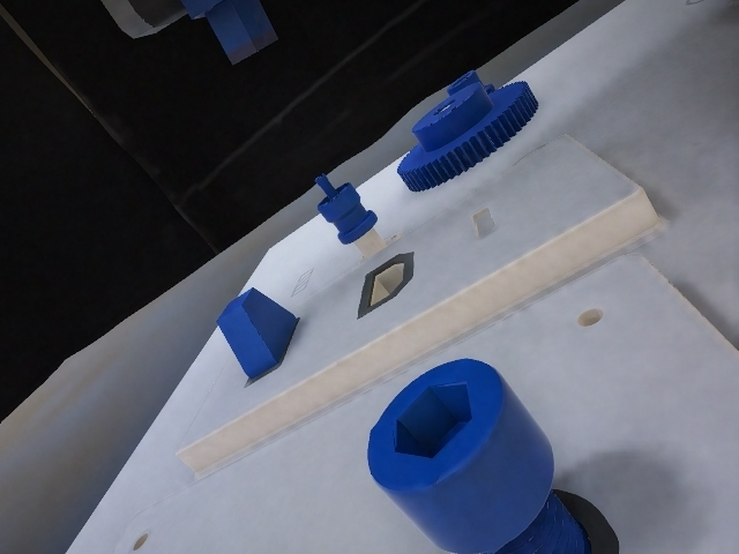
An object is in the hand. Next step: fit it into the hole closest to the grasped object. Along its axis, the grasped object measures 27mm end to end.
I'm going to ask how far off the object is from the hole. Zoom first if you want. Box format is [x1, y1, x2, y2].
[60, 0, 460, 400]
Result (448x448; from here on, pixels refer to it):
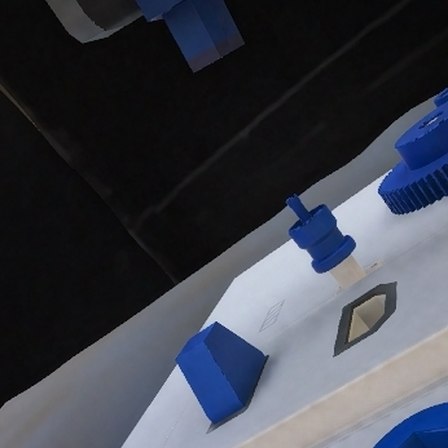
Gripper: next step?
Swing the object's tail end 9.2 degrees left and 8.7 degrees farther from the camera, pivoting on its bottom. Shift the object 8.2 mm left and 3.7 mm closer to the camera. Then guide it straight in.
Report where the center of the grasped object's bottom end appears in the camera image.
[221, 57]
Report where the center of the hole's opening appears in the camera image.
[366, 313]
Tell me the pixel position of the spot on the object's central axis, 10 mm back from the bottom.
[193, 4]
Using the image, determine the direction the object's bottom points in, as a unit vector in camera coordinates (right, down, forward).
[0.43, 0.78, 0.46]
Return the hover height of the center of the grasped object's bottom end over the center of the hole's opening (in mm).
58.4 mm
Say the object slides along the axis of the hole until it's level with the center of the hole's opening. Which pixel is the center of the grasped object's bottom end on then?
[392, 286]
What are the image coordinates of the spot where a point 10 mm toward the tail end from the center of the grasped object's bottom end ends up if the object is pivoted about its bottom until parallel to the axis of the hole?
[186, 10]
